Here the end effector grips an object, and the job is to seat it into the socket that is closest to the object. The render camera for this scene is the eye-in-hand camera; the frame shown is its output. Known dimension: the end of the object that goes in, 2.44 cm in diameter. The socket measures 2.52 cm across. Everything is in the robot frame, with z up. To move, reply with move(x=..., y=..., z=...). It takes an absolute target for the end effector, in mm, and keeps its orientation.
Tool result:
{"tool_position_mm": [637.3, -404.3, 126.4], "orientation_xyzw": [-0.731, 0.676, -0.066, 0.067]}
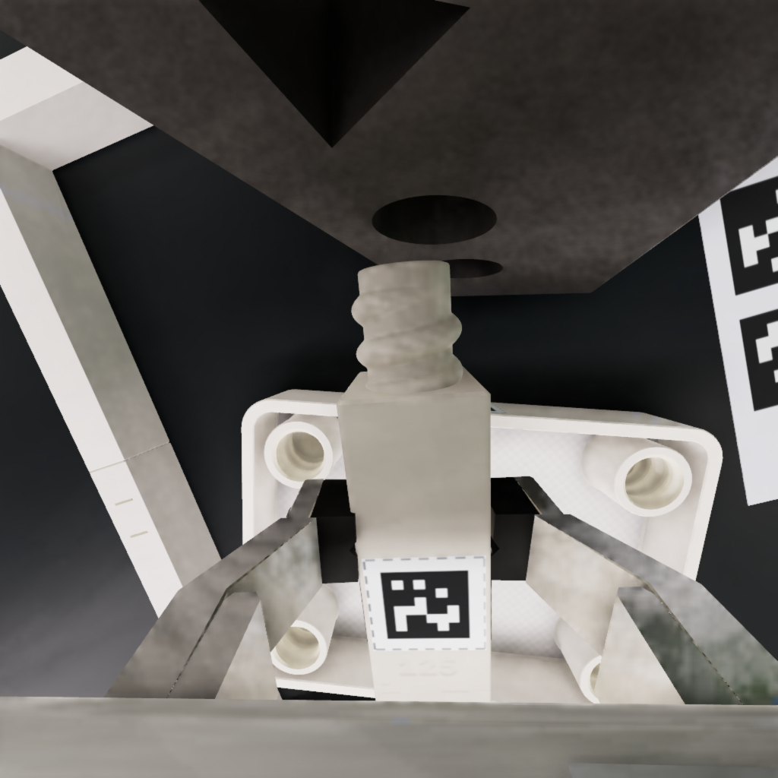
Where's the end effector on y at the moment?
-404.3
